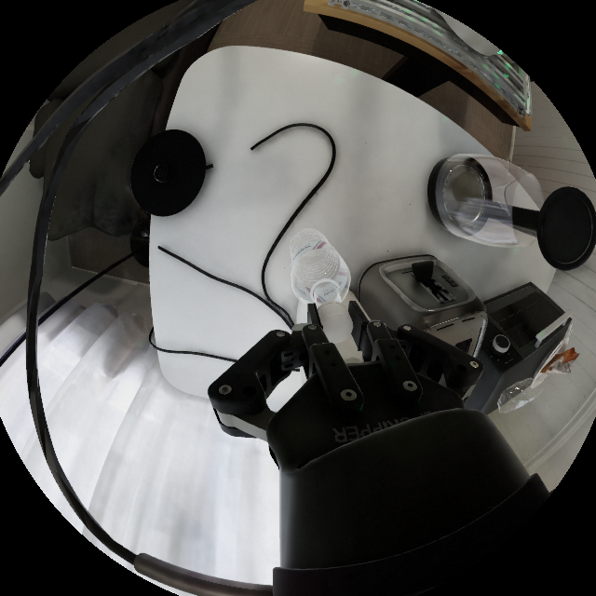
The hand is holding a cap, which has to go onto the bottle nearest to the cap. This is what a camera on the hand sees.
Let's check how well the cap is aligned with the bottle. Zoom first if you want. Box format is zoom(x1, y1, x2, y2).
zoom(290, 250, 390, 350)
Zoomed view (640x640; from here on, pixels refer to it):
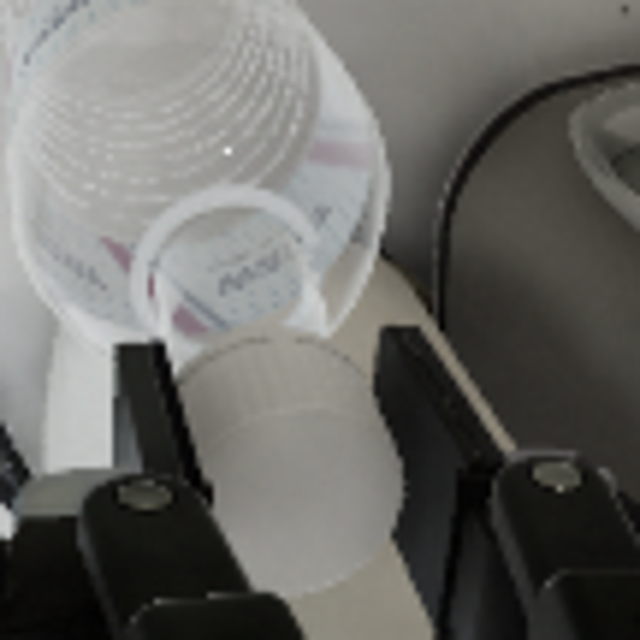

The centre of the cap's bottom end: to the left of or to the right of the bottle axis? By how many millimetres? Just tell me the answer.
1.6 mm left

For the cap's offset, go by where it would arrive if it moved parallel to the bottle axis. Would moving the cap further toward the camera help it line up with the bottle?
Yes

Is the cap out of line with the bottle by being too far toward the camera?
No

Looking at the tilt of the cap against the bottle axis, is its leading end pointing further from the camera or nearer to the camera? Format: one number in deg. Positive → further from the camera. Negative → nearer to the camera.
0

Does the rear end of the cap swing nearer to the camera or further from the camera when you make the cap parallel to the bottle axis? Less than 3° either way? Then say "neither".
neither
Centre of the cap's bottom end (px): (264, 424)
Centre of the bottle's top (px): (247, 334)
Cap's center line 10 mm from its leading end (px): (279, 469)
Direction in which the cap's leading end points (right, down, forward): [-0.05, -0.46, 0.89]
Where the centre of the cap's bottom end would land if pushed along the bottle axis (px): (239, 348)
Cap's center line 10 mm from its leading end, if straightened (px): (279, 470)
